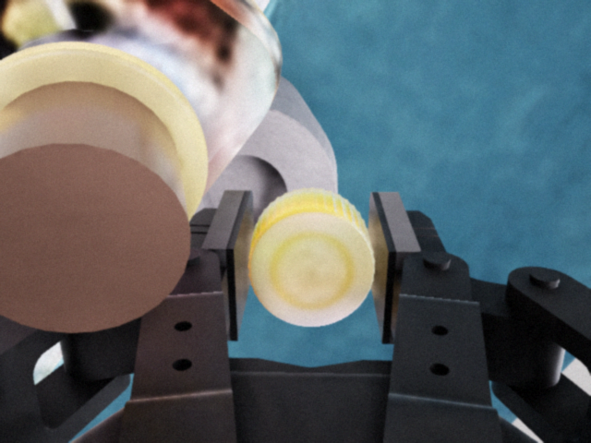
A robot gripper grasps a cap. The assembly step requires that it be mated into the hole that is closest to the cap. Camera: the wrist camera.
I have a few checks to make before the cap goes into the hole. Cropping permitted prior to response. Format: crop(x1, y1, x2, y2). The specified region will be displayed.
crop(140, 10, 470, 340)
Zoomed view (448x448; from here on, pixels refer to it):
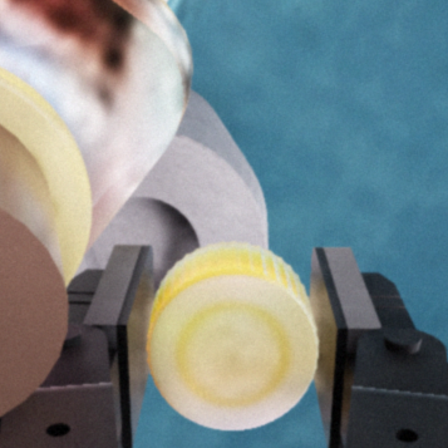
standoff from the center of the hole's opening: 62.5 mm
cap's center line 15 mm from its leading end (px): (232, 344)
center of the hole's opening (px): (142, 254)
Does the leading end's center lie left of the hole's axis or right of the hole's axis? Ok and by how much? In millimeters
right, 23.3 mm
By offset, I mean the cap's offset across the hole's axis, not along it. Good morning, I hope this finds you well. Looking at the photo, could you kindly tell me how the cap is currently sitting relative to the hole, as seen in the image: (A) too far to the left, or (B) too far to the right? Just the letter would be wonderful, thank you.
B
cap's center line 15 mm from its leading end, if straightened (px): (228, 348)
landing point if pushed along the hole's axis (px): (239, 231)
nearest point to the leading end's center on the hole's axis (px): (99, 346)
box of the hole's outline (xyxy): [84, 196, 200, 308]
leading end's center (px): (231, 317)
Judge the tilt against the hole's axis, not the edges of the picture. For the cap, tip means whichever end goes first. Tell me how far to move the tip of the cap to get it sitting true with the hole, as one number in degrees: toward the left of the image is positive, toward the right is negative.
-2°
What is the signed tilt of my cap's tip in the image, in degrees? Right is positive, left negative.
-2°
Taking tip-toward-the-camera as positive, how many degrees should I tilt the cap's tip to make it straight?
4 degrees
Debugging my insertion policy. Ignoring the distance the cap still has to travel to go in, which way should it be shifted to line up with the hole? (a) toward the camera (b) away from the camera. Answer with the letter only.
b
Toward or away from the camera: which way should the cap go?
Away from the camera
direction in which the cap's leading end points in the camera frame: [0.00, -0.29, 0.96]
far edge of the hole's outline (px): (128, 306)
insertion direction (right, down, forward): [0.06, -0.33, 0.94]
